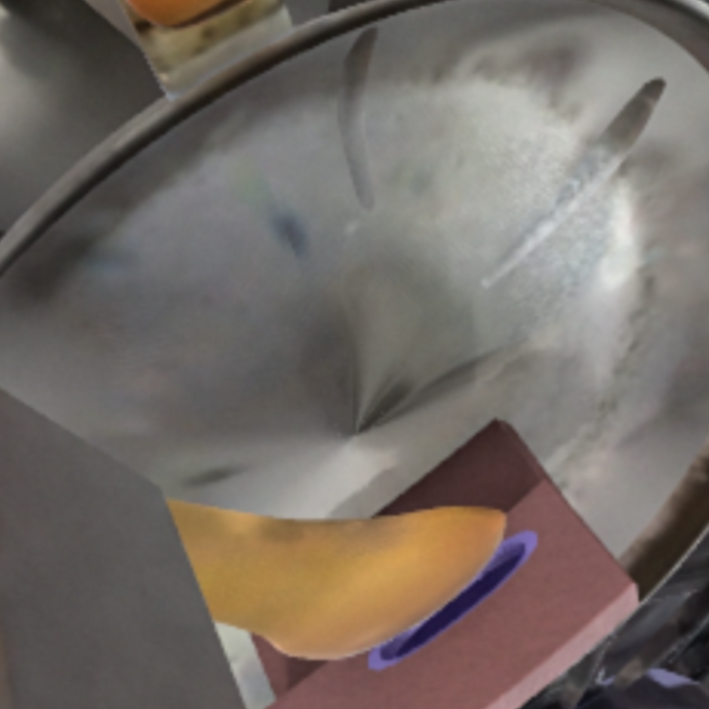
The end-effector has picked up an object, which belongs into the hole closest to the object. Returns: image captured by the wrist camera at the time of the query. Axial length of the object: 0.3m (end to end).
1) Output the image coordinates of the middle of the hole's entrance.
[452, 601]
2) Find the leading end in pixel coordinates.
[452, 592]
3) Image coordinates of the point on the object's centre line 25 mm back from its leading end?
[420, 589]
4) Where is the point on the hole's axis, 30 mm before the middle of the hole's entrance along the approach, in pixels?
[421, 579]
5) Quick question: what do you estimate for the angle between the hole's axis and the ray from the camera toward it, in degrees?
15.3
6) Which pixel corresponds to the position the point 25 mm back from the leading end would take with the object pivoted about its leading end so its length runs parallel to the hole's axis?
[426, 572]
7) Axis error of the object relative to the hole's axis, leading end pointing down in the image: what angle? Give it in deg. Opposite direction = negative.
-6.7
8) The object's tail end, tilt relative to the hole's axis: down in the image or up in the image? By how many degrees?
6.7° down
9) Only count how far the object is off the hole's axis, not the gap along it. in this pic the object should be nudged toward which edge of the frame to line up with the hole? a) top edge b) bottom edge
b
